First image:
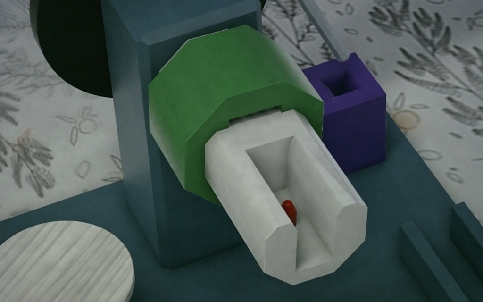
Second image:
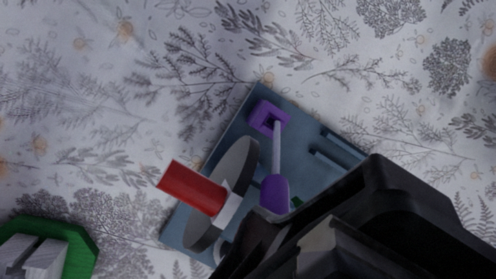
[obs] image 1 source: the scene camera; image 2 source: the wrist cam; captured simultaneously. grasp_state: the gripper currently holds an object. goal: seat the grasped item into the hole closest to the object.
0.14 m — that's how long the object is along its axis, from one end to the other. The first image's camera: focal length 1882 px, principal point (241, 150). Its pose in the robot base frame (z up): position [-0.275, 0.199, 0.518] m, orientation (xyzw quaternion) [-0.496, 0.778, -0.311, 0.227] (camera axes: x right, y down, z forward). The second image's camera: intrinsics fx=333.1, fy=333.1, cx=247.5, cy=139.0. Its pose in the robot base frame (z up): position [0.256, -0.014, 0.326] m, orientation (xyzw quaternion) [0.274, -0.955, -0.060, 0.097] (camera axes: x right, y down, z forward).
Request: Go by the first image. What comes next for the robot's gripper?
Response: Tilt the object's rear end 22 degrees right and 10 degrees away from the camera, pivoting on its leading end. Move the object 2 mm left. Then guide it straight in.
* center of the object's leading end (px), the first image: (344, 58)
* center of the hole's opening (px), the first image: (339, 83)
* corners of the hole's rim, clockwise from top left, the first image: (318, 78), (346, 69), (359, 87), (332, 97)
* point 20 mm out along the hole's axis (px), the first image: (338, 42)
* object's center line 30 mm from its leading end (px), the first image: (312, 10)
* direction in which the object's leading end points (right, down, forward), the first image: [0.42, 0.53, 0.74]
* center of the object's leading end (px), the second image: (277, 122)
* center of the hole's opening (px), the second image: (271, 121)
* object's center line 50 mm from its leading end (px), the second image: (276, 154)
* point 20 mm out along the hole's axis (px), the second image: (276, 124)
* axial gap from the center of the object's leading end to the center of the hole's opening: 12 mm
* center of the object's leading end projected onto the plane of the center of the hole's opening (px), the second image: (273, 120)
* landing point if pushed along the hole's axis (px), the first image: (345, 83)
